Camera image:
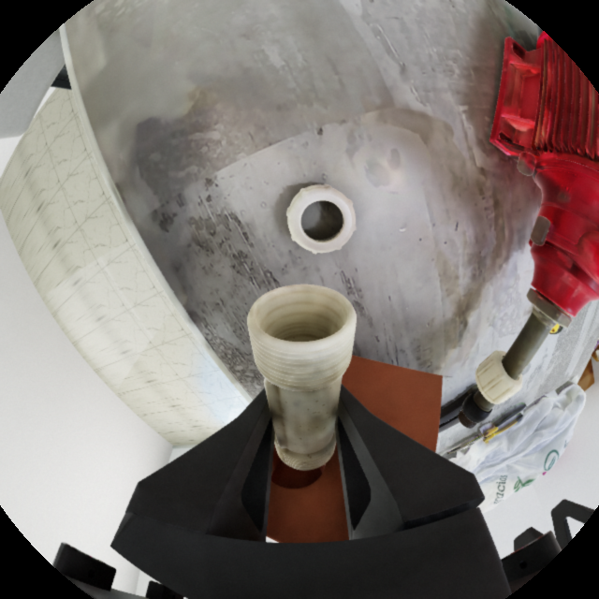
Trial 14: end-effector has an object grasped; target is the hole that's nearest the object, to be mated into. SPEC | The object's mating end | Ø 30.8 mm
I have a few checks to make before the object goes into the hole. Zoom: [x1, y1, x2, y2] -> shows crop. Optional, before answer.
[120, 250, 460, 590]
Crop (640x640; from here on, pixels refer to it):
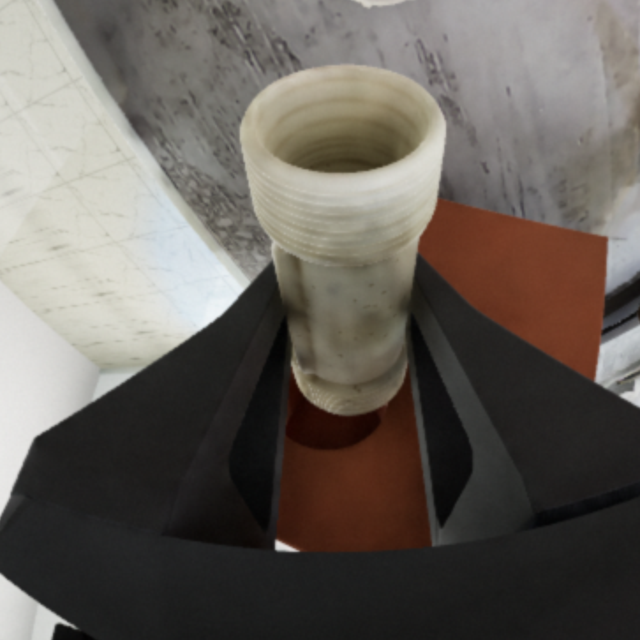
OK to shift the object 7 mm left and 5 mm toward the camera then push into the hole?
No. Tilt the object's back end 4 degrees away from the camera, pivoting on its leading end. Then make that move, and guide it straight in.
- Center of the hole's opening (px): (328, 397)
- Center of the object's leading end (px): (349, 367)
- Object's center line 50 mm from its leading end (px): (347, 264)
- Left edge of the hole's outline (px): (269, 400)
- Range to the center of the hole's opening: 14.4 cm
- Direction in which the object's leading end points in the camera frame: [0.03, 0.84, 0.54]
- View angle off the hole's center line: 24 degrees
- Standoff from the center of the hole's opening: 8 mm
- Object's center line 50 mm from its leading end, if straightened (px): (343, 253)
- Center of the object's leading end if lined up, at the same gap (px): (326, 385)
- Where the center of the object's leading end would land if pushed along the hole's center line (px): (350, 380)
